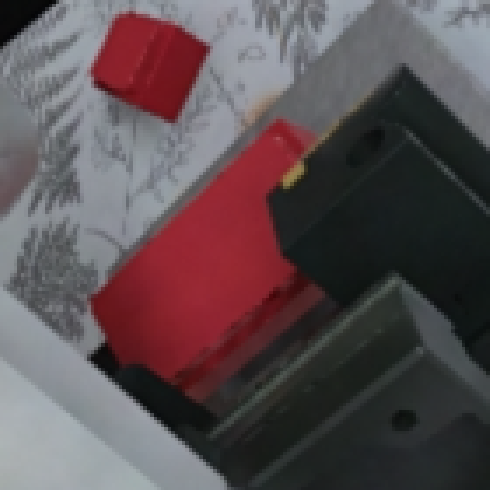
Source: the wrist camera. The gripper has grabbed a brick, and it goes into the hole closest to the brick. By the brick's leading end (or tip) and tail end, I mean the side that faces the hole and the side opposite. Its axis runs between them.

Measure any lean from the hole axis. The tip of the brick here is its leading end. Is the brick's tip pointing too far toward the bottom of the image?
No

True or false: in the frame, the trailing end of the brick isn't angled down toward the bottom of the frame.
False

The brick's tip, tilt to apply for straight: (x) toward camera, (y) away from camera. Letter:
x

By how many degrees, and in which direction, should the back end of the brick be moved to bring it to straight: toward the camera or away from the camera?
16°, away from the camera

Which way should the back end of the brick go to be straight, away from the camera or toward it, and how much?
Away from the camera, 16 degrees.

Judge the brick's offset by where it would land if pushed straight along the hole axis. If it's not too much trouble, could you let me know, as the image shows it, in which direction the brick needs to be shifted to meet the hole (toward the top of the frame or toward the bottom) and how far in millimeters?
Toward the top of the frame, 2 mm

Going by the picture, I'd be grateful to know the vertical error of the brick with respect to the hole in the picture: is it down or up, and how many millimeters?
Down, 2 mm
